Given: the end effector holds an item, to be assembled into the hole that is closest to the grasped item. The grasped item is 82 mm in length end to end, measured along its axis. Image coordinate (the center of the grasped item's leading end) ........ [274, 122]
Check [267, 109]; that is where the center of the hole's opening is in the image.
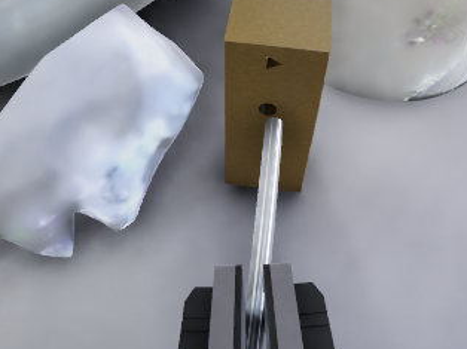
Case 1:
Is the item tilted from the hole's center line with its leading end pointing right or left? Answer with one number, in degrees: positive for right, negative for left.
-1
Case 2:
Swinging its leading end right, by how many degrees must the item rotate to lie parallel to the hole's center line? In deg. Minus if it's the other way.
+1
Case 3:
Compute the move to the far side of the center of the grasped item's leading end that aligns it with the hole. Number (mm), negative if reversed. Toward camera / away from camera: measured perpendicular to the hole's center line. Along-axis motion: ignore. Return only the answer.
-2
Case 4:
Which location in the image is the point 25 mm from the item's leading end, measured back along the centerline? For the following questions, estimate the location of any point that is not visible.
[268, 187]
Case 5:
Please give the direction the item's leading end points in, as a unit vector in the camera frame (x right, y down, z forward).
[0.11, -0.79, 0.60]
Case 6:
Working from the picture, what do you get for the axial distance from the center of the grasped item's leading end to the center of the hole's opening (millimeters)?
4 mm
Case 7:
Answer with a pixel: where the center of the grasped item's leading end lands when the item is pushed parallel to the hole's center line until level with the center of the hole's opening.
[275, 114]
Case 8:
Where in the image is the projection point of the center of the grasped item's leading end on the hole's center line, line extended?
[266, 118]
